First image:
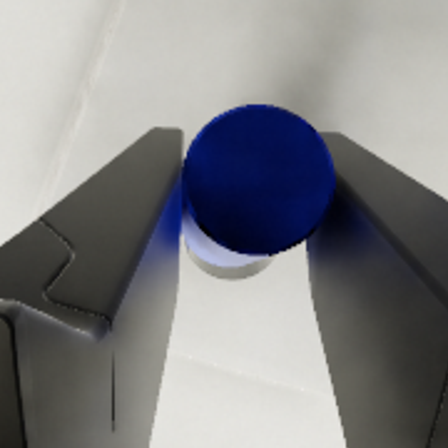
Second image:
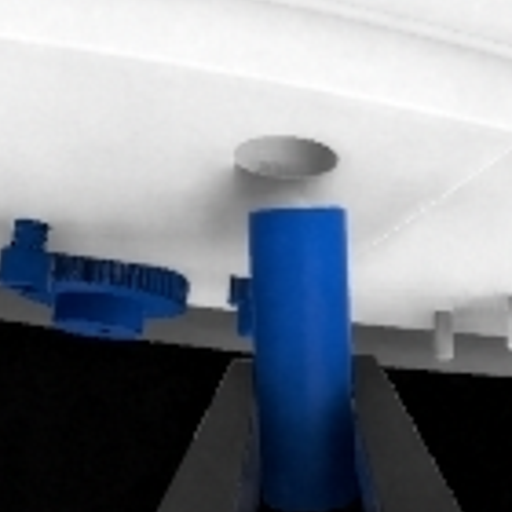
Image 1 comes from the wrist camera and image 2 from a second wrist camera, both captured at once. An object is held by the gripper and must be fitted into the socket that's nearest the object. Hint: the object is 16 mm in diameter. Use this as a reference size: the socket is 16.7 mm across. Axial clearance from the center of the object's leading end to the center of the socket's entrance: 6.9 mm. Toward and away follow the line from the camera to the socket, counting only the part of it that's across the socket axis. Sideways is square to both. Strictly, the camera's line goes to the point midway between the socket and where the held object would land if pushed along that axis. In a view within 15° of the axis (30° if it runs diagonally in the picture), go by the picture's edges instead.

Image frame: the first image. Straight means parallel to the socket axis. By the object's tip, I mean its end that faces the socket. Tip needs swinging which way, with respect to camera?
Toward the camera.
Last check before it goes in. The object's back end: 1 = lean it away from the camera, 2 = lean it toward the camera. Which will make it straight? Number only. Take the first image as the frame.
1
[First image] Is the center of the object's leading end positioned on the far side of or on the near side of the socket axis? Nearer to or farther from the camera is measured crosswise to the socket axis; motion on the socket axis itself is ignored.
near side
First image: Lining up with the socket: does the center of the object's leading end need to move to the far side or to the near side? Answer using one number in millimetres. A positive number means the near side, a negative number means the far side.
-4.7
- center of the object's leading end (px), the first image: [229, 217]
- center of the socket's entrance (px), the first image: [235, 232]
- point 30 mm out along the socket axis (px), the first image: [266, 286]
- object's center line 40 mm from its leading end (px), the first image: [251, 188]
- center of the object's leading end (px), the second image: [296, 209]
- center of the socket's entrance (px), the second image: [285, 158]
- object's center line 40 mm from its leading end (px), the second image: [307, 448]
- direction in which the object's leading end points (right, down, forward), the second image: [-0.04, -1.00, 0.00]
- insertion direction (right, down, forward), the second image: [0.04, -0.95, 0.31]
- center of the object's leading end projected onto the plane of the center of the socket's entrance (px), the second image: [298, 169]
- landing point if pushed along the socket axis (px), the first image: [224, 207]
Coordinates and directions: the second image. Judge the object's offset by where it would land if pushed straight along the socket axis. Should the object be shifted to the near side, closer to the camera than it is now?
Yes
